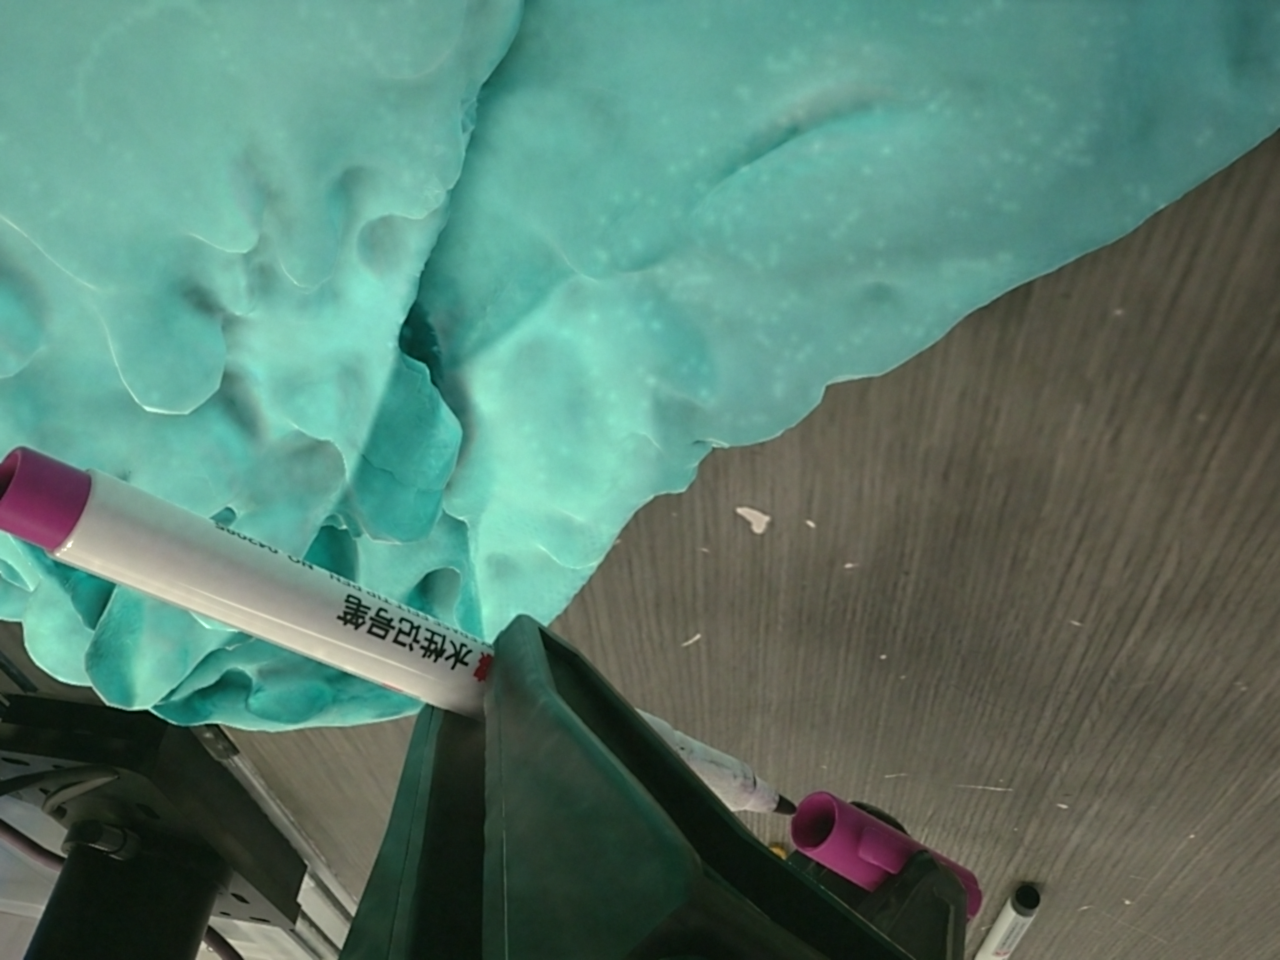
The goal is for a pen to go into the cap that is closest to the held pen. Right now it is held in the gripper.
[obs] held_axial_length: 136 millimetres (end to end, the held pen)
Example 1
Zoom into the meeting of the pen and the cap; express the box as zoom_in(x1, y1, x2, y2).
zoom_in(680, 640, 910, 870)
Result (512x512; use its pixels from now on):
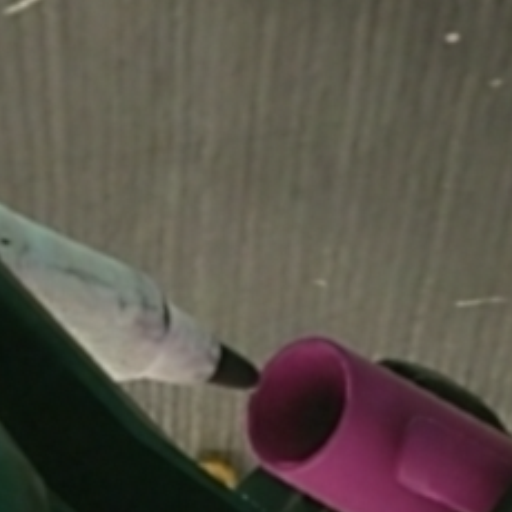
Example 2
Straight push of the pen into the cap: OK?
No. Swing the pen's rear end 5° toward the top of the picture and 8° to the far side, pivoting on its leading end. Move the pen 0.4 cm to the near side. Then push it straight in.
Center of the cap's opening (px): (297, 402)
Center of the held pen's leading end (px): (255, 380)
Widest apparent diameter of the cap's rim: 122 px
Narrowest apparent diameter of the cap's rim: 85 px
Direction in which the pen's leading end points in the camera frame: [0.67, 0.41, 0.62]
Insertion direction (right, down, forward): [0.71, 0.50, 0.49]
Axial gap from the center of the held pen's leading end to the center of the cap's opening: 0.1 cm
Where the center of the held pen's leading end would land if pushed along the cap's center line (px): (268, 387)
